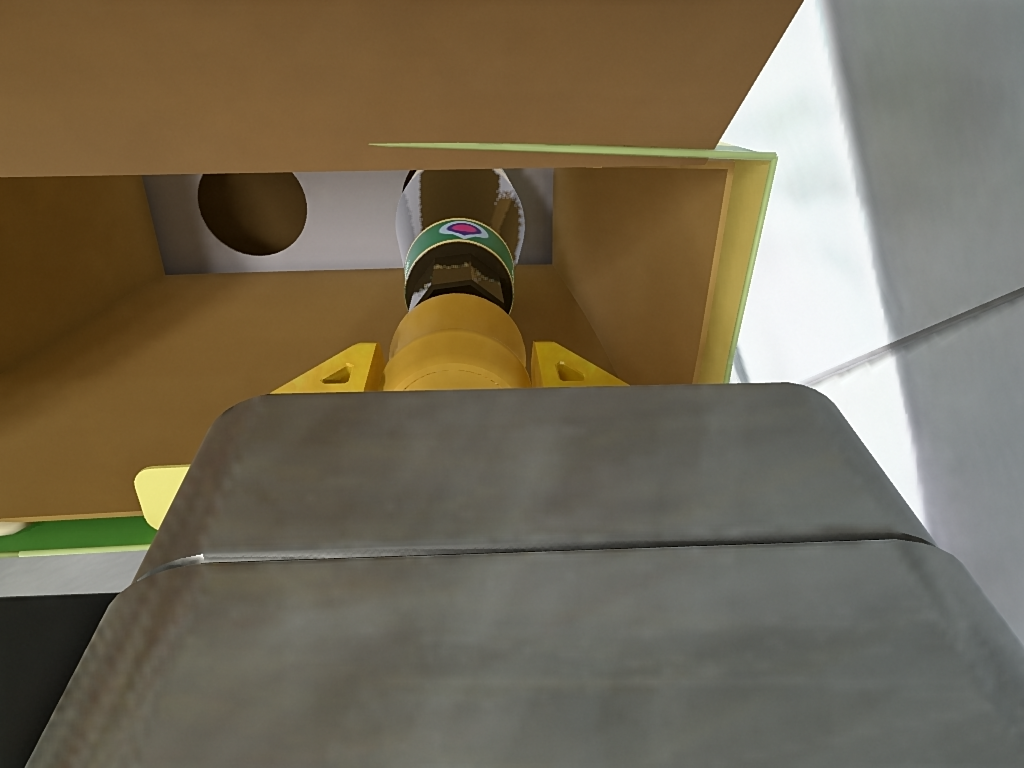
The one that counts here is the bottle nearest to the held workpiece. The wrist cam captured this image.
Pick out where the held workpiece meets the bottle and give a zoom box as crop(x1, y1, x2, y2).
crop(320, 240, 540, 460)
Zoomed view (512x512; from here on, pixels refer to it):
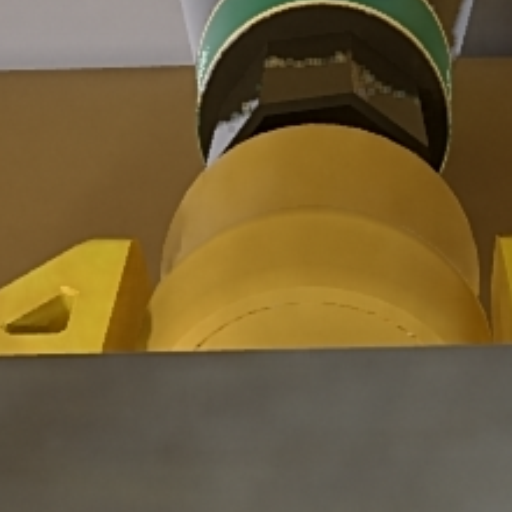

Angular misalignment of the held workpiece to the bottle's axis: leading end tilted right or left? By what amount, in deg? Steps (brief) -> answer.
Leading end at (322, 270)
10 mm back along its center line: (319, 312)
If it were straight, that would be at (321, 307)
The difference has a component of 1.3 px left
At about 9.77 px/mm, that's 1.3 / 9.77 = 0.1 mm
Its tail end leans asin(0.1 / 10) = 1° that way, so its leading end points right
So: right, 1°

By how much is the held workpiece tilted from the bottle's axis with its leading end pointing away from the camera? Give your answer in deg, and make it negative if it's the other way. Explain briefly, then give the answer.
Leading end at (322, 270)
10 mm back along its center line: (319, 312)
If it were straight, that would be at (321, 307)
The difference has a component of 5.1 px farther from the camera
At about 8.9 px/mm, that's 5.1 / 8.9 = 0.6 mm
Its tail end leans asin(0.6 / 10) = 3° that way, so its leading end points closer to the camera
So: -3

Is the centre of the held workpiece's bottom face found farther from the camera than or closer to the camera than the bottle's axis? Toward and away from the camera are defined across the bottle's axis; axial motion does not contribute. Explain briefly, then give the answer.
Leading end at (322, 270), bottle at (323, 206)
Gap along the axis ≈ 14.9 mm
Pushed straight on, it lands at (323, 222)
Its miss has a component of 16.4 px farther from the camera
Scale that way ≈ 7.98 px/mm
Offset = 16.4 / 7.98 = 2.1 mm
So: farther
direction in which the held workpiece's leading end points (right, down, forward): [-0.05, -0.47, 0.88]
